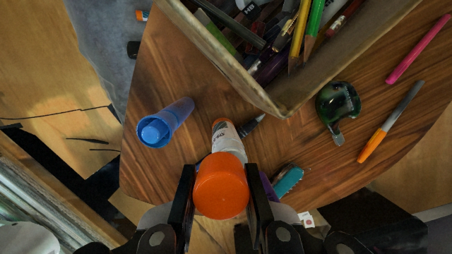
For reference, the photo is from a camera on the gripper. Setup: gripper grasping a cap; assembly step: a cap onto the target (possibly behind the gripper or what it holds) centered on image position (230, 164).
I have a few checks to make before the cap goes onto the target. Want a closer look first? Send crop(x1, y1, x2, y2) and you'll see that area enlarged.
crop(180, 110, 280, 210)
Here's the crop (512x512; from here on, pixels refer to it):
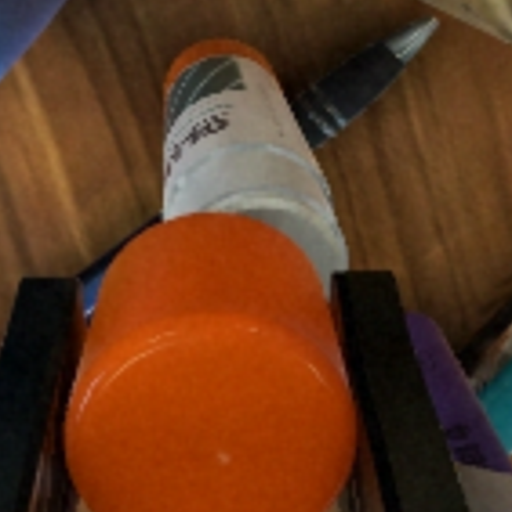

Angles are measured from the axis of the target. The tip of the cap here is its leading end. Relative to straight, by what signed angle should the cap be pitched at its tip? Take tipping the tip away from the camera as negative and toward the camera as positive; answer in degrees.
+2°

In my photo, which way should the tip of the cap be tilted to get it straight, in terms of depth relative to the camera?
Toward the camera

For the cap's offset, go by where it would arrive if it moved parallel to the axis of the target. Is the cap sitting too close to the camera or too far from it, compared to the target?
Too close

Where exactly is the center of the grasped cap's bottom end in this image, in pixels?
[212, 315]

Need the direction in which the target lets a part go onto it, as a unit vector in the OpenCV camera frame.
[-0.09, -0.26, 0.96]

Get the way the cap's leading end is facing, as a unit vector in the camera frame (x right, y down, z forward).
[-0.05, -0.23, 0.97]

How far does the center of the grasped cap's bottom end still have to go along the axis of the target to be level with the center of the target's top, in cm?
1.17 cm

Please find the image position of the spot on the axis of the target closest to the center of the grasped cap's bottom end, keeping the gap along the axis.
[271, 324]

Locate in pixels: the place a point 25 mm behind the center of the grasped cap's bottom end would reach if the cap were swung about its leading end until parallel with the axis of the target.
[227, 455]

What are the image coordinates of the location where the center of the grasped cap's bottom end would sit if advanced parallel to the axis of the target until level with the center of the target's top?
[207, 270]
